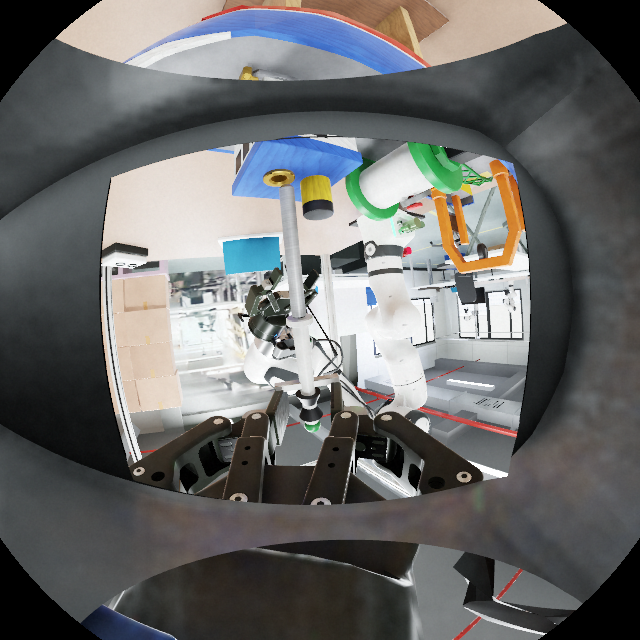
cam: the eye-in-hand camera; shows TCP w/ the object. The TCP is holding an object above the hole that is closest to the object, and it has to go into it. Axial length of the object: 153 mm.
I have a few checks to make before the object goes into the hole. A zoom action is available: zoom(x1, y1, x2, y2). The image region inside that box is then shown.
zoom(240, 160, 340, 260)
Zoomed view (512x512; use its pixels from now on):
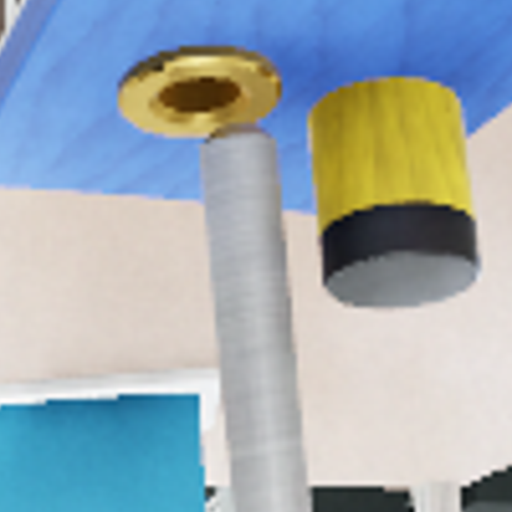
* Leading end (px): (236, 127)
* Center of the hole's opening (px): (200, 101)
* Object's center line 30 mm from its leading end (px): (262, 410)
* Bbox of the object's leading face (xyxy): [200, 118, 272, 135]
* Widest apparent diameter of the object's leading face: 73 px
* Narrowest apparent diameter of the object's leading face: 15 px
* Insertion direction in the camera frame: [-0.10, -0.99, -0.03]
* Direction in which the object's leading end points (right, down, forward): [-0.08, -0.95, -0.30]
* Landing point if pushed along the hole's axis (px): (234, 98)
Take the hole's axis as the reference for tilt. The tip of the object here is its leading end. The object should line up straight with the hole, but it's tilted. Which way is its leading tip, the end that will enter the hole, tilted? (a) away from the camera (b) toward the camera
b
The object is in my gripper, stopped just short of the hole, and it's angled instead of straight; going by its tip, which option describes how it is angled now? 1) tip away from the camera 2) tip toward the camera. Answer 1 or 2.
2
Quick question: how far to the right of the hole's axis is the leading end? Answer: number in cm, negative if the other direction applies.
0.4
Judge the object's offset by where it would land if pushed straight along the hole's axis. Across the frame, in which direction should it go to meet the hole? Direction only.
left
